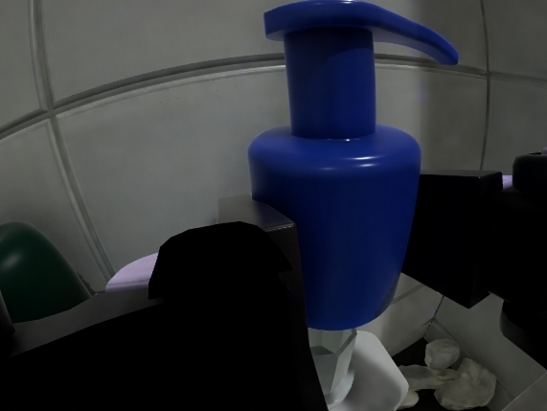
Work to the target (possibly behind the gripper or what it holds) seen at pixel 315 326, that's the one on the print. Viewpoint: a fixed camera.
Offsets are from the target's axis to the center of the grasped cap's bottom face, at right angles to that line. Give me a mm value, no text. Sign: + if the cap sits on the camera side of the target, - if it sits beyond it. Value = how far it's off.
4.3
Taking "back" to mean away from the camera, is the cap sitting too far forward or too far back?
too far forward
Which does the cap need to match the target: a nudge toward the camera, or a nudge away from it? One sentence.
It needs a nudge away from the camera.
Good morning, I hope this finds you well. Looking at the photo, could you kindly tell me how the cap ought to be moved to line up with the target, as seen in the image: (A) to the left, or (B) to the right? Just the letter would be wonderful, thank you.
A
